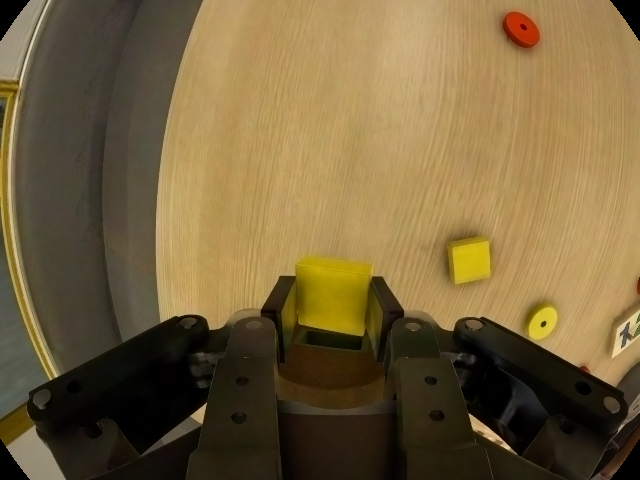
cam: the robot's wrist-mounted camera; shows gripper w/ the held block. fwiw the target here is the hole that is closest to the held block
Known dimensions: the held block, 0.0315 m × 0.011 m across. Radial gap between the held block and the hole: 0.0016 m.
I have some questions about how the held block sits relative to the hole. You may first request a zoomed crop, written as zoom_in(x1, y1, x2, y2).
zoom_in(240, 190, 490, 440)
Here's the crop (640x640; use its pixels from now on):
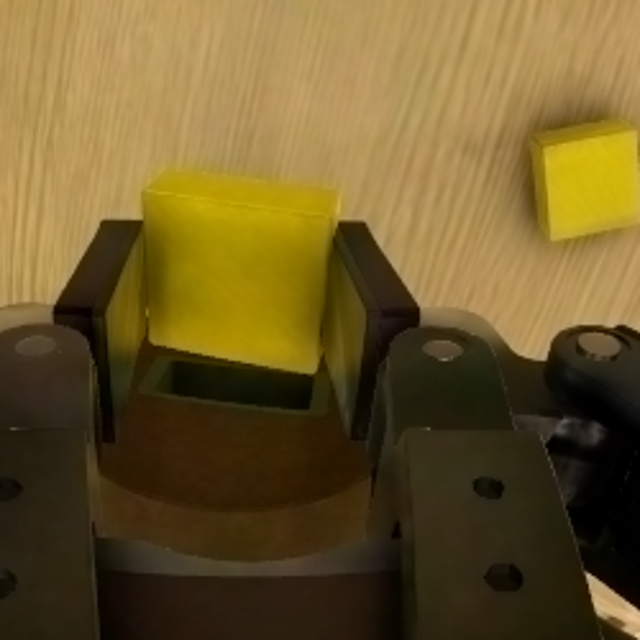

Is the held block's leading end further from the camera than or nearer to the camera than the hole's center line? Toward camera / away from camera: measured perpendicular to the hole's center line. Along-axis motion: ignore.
Nearer

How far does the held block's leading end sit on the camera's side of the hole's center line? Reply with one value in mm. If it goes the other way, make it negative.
19.9

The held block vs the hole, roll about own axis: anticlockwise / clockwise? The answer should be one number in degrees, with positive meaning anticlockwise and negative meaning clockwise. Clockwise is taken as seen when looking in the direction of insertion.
-4

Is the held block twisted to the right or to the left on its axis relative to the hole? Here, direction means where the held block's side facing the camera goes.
Left

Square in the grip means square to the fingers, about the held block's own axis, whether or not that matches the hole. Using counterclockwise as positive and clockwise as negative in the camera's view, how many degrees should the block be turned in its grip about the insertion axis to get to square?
+16°

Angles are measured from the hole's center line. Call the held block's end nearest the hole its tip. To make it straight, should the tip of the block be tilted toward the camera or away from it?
The tip should be tilted 7° toward the camera.

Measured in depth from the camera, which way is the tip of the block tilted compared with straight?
Away from the camera

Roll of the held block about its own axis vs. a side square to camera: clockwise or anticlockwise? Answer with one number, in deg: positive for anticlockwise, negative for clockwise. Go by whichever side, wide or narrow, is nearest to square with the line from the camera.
-15

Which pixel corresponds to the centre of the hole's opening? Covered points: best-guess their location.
(236, 384)

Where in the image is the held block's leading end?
(237, 344)

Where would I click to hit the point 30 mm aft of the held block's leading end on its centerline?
(241, 199)

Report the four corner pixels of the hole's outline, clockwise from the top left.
(171, 359), (315, 375), (309, 411), (153, 391)

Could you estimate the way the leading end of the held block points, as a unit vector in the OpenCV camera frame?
[0.00, 0.94, 0.33]

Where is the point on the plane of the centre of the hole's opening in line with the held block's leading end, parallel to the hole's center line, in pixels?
(235, 439)

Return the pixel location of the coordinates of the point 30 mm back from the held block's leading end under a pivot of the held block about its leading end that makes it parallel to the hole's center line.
(239, 191)

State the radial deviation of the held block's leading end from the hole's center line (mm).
19.9 mm
